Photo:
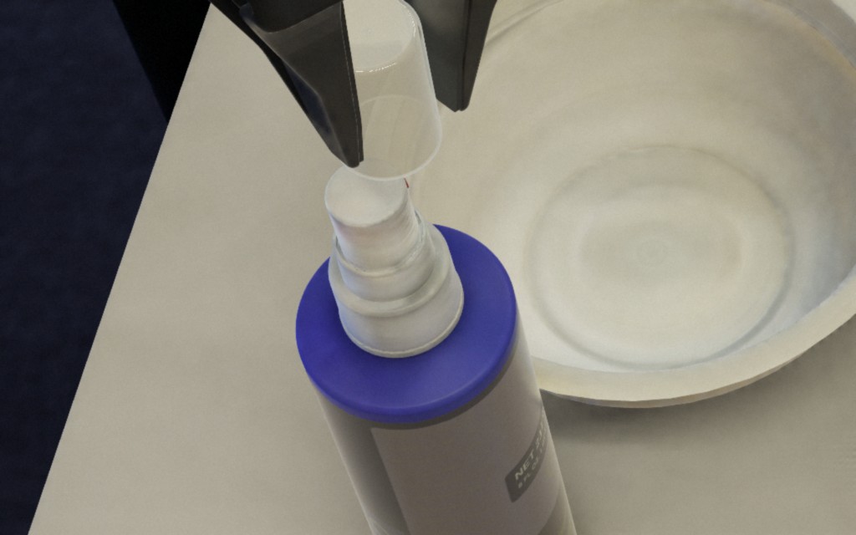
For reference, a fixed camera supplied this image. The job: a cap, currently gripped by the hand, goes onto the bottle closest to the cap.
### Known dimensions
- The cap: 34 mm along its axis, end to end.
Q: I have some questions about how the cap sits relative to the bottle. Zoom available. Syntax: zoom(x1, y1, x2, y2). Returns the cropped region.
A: zoom(280, 0, 600, 320)
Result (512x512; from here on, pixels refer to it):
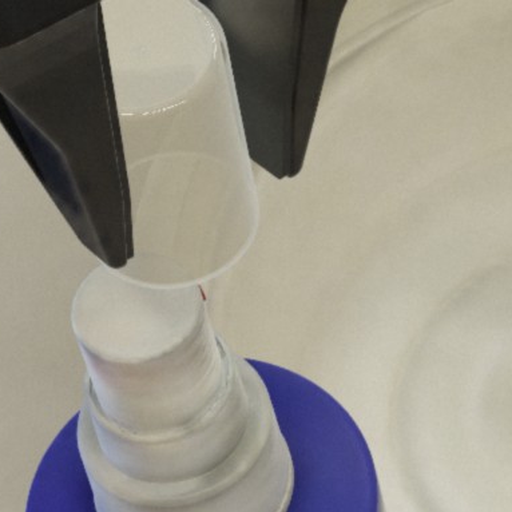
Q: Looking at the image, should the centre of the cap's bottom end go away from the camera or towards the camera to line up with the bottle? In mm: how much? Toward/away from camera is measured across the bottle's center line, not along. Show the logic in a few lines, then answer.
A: Leading end at (173, 219), bottle at (135, 304)
Gap along the axis ≈ 12.6 mm
Pushed straight on, it lands at (190, 275)
Its miss has a component of 10.5 px away from the camera
Scale that way ≈ 6.21 px/mm
Offset = 10.5 / 6.21 = 1.7 mm
=> Towards, 1.7 mm
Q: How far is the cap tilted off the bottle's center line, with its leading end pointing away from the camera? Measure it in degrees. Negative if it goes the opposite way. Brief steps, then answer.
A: If it were straight, the cap would be seen about 37° from end-on
It's seen about 38° from end-on
Its rear end leans 38 - 37 = 1° away from the camera, so its leading end points towards the camera
=> -1
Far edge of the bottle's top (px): (119, 252)
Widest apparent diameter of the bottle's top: 133 px
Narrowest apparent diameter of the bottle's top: 108 px
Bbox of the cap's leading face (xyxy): [87, 151, 259, 289]
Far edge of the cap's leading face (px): (152, 155)
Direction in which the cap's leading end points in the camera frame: [0.12, 0.57, 0.82]
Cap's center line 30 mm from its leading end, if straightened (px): (129, 78)
